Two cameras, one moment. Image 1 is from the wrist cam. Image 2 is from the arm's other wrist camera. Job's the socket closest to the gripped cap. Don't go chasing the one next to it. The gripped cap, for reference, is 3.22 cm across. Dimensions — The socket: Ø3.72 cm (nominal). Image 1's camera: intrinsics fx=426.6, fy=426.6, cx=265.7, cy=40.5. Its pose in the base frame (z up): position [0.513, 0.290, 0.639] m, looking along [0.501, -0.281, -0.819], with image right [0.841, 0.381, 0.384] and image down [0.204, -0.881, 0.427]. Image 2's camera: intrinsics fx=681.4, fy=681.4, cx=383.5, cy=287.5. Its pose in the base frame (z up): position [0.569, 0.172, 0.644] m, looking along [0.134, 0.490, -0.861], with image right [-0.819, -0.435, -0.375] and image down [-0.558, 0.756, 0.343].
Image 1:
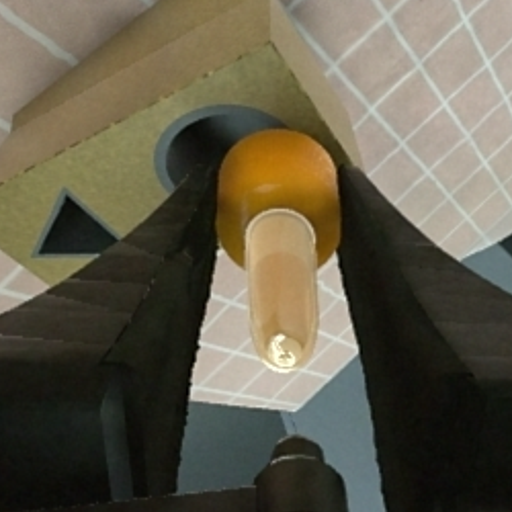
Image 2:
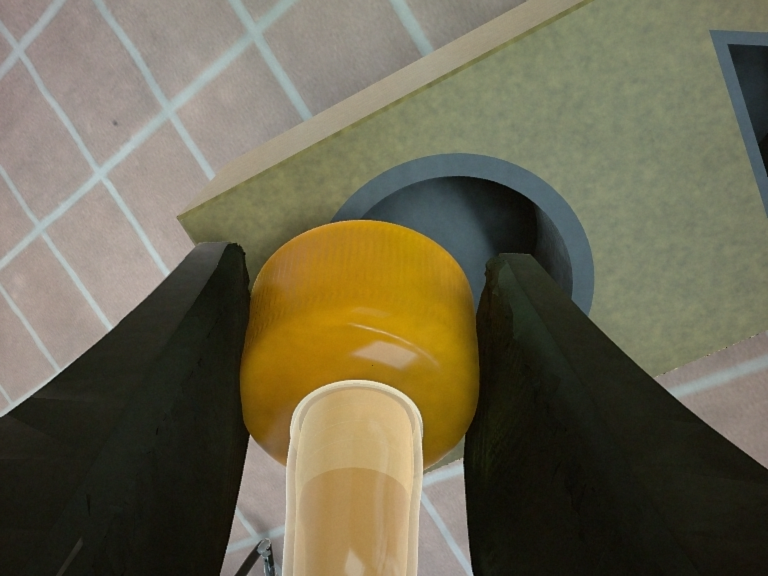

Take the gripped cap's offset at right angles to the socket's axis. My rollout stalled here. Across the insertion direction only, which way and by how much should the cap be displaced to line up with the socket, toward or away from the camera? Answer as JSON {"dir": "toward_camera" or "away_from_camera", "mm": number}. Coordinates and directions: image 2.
{"dir": "away_from_camera", "mm": 1.3}

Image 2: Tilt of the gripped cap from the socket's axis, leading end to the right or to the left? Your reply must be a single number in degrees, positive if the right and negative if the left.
+2

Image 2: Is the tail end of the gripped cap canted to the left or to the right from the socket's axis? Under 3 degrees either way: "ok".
ok

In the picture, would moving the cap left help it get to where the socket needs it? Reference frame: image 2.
No

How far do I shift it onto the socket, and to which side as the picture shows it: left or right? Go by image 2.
13.6 mm to the right

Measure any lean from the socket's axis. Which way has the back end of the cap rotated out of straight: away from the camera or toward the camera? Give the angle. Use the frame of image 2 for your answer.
Away from the camera, 12°

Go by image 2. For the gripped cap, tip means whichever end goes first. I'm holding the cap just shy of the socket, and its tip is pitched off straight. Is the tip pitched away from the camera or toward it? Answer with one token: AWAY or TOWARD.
TOWARD
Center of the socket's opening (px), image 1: (229, 165)
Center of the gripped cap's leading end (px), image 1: (277, 180)
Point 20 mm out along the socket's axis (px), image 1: (224, 224)
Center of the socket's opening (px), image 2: (452, 294)
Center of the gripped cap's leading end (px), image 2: (362, 312)
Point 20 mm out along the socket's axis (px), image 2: (466, 356)
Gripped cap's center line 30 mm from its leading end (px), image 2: (352, 477)
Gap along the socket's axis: 6.5 mm
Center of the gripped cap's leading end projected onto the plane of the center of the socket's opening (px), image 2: (363, 294)
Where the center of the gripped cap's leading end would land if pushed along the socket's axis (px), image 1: (276, 163)
